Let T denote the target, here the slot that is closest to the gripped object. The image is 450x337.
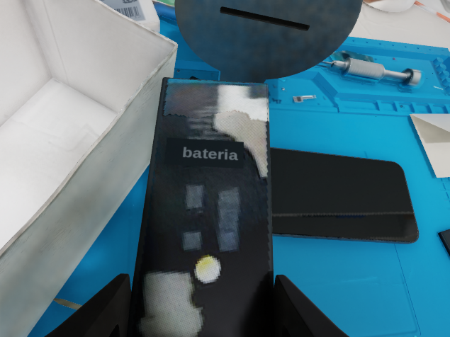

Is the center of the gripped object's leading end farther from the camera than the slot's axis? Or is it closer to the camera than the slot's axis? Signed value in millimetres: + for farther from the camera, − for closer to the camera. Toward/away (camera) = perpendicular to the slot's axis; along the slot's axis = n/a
-4.8
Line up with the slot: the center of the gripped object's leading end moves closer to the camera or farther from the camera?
Farther
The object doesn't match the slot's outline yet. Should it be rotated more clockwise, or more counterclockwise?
It should be rotated more clockwise.
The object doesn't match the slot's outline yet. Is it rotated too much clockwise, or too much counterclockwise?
It's rotated too much counterclockwise.
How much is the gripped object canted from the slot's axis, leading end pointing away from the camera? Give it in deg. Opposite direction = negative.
-0.7
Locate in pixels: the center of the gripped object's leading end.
(215, 81)
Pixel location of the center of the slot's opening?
(265, 19)
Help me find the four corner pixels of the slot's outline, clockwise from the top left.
(220, 6), (310, 25), (307, 31), (219, 12)
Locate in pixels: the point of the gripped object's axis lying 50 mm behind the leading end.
(209, 184)
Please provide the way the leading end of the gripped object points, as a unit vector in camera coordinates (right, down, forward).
[0.04, -0.91, 0.41]
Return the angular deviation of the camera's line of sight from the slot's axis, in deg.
39.9 deg
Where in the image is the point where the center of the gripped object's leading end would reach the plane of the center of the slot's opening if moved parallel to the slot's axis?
(221, 10)
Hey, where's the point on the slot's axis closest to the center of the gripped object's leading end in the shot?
(266, 89)
